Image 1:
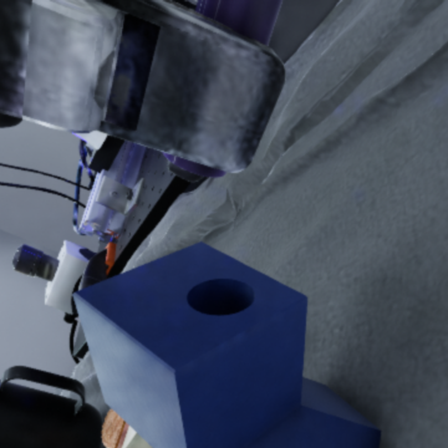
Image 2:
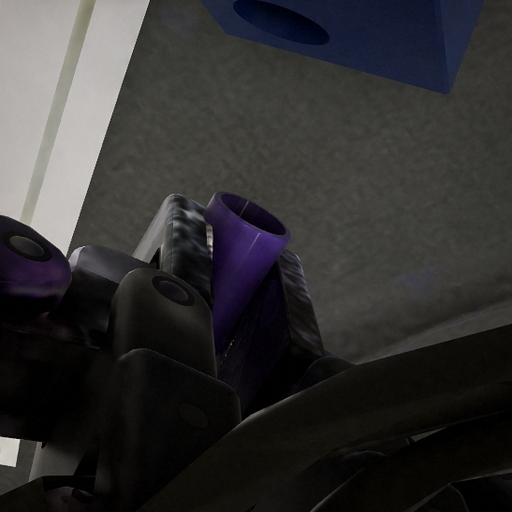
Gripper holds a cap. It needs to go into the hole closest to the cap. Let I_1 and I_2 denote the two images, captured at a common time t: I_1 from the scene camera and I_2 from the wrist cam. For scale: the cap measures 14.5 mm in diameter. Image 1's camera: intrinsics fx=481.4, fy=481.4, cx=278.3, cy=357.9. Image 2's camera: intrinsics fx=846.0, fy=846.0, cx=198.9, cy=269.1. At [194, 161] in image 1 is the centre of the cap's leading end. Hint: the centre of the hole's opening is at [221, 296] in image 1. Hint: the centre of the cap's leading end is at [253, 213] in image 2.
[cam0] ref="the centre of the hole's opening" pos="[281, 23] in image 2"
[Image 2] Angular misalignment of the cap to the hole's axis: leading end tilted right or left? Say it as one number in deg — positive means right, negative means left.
+9
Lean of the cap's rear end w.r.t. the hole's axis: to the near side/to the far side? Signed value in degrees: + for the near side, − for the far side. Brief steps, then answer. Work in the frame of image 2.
If it were straight, the cap would be seen about 87° from end-on
It's seen about 105° from end-on
Its rear end leans 105 - 87 = 18° to the far side, so its leading end points to the near side
Answer: -18
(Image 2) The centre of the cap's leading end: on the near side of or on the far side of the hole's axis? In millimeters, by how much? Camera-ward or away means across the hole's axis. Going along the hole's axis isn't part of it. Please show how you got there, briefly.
Image 2: leading end at [253, 213], hole at [281, 23]
Image 1: leading end at [194, 161], hole at [221, 296]
Let g be the gap along the axis, d the offset away from image 2's camera, and s the offset to the right in image 2
s ≈ 6.8 mm
In image 2 it looks 29.4 mm out along the axis: 0.96 g + 0.27 d - 0.01 s = 29.4
In image 1 it looks -3.7 mm across the axis (right is positive): 0.94 d - 0.35 s = -3.7
Solving: g = 31.1 mm, d = -1.4 mm
Answer: 1.4 mm to the near side
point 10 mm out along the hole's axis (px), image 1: [218, 260]
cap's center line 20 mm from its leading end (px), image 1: [222, 62]
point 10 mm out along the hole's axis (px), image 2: [259, 80]
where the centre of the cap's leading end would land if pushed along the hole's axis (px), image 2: [320, 34]
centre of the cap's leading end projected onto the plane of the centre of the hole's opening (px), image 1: [205, 284]
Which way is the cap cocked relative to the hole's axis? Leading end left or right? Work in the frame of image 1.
left
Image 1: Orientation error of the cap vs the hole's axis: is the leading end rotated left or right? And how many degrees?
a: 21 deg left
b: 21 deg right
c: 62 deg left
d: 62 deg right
a
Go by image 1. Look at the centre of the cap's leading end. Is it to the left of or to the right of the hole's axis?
left
